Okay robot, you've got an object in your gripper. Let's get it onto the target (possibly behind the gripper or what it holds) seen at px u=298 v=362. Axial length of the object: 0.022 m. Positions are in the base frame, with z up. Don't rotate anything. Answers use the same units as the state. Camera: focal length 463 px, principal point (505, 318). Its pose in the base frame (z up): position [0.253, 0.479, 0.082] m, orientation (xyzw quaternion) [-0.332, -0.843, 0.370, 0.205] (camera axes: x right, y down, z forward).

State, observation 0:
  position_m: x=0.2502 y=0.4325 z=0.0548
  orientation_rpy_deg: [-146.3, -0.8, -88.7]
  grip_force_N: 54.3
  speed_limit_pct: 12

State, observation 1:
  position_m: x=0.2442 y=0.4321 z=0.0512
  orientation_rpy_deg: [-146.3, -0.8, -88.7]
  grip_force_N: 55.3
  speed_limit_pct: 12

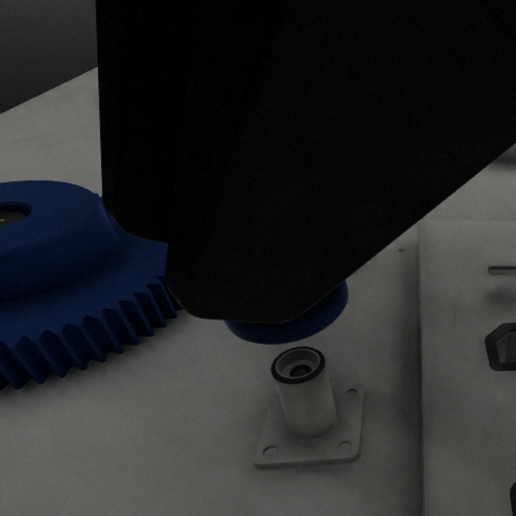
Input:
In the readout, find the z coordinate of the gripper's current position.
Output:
0.0512

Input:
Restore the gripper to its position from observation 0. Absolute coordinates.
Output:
x=0.2502 y=0.4325 z=0.0548

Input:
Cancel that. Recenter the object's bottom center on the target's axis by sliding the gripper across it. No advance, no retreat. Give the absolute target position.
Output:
x=0.2417 y=0.4217 z=0.0512
